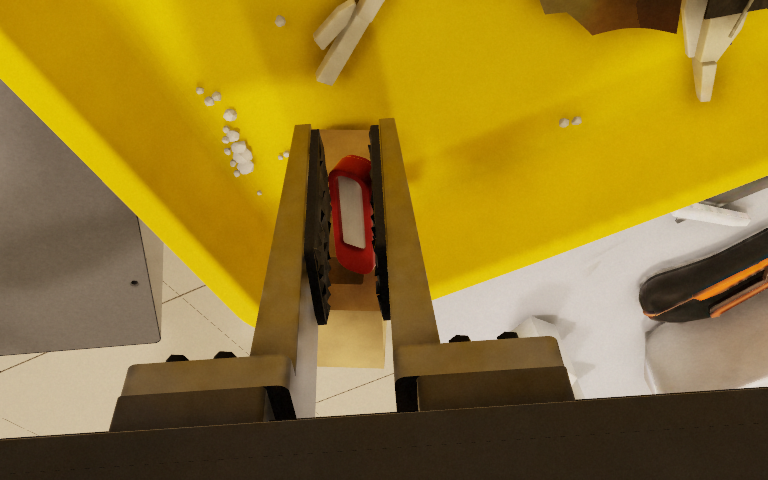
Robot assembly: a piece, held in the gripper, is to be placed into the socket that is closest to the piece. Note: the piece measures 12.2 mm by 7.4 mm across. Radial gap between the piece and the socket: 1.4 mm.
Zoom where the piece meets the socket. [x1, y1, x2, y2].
[290, 160, 450, 320]
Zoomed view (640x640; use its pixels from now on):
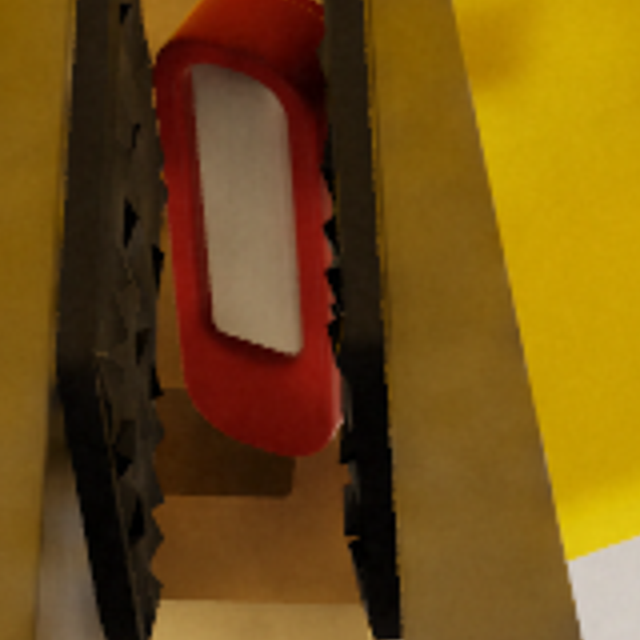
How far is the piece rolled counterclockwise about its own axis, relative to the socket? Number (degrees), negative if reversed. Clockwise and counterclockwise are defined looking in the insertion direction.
-22
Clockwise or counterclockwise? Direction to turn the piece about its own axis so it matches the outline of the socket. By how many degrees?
counterclockwise, 22°
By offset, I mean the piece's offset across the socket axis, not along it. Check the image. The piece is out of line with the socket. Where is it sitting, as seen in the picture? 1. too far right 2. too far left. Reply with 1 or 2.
1
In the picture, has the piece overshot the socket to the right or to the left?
It has overshot to the right.
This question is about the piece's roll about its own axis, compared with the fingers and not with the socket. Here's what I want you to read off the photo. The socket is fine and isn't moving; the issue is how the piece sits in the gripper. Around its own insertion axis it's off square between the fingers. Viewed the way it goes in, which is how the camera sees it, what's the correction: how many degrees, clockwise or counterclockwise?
27 degrees counterclockwise
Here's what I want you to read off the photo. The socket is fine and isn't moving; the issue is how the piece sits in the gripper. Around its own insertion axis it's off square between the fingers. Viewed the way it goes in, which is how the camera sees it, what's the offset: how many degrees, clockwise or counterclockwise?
27 degrees clockwise
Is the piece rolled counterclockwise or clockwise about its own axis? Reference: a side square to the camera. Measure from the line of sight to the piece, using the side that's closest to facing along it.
clockwise
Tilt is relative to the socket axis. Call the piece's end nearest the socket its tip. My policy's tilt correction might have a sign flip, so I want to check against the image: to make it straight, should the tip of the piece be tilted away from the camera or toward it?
The tip should be tilted away from the camera.
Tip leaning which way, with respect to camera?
Toward the camera.
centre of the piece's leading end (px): (281, 418)
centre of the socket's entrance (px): (196, 441)
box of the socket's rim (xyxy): [88, 386, 301, 498]
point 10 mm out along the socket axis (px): (187, 354)
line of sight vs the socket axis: 39°
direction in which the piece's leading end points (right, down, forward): [0.03, 0.70, 0.71]
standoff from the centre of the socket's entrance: 2.4 mm
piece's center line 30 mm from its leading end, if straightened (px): (260, 131)
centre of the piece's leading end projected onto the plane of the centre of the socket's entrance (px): (282, 438)
